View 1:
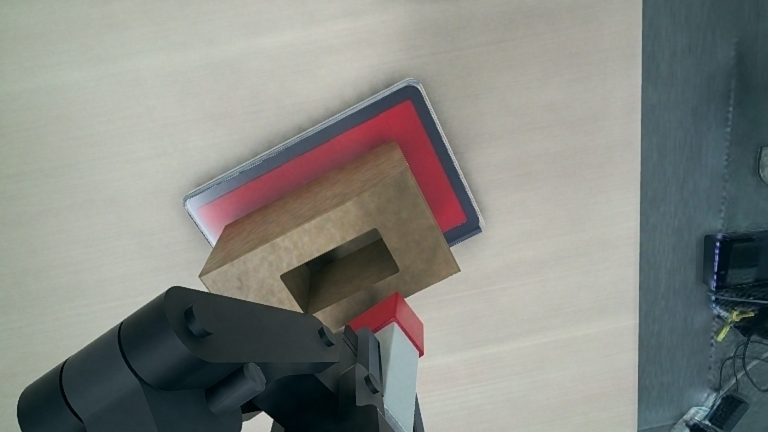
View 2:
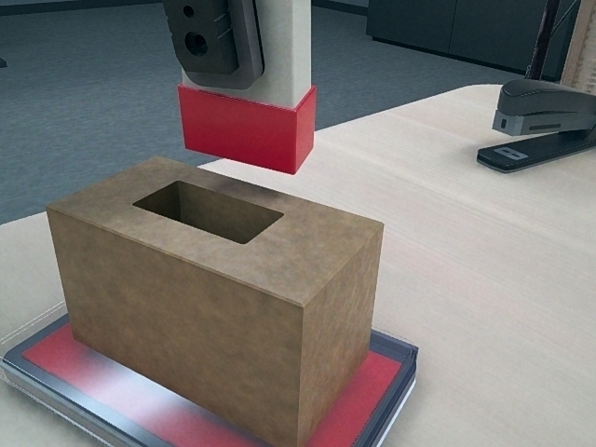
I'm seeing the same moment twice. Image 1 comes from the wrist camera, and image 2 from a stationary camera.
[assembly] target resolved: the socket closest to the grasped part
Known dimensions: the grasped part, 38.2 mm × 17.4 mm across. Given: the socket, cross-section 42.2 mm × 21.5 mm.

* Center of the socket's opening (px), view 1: (340, 273)
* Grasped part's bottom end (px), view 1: (370, 334)
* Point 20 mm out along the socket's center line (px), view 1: (340, 299)
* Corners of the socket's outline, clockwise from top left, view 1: (278, 275), (376, 226), (400, 271), (306, 317)
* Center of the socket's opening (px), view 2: (207, 209)
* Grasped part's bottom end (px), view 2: (249, 148)
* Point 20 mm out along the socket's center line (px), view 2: (204, 147)
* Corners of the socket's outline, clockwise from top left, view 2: (130, 204), (178, 179), (285, 214), (244, 245)
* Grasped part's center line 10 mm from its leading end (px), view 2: (248, 120)
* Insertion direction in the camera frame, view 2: [-0.03, 0.87, 0.49]
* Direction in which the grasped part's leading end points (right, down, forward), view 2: [-0.02, 0.76, 0.65]
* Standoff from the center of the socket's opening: 12.1 mm
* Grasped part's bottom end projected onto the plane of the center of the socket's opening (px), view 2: (249, 182)
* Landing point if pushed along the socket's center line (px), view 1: (368, 317)
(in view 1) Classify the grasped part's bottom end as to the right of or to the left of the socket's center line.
Right
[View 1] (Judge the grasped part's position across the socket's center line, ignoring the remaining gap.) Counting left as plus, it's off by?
-10.0 mm
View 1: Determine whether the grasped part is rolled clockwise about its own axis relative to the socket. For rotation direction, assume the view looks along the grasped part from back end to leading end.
No
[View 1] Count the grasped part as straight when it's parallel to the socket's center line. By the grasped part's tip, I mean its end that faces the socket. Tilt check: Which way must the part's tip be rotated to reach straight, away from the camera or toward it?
The tip must be rotated 7° toward the camera.
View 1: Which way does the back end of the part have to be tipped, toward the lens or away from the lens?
Away from the lens
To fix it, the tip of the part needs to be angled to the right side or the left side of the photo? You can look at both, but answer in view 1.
It needs to be angled to the left side.
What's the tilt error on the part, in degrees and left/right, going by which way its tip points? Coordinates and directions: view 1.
9° right
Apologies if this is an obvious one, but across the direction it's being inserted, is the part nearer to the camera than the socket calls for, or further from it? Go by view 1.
further
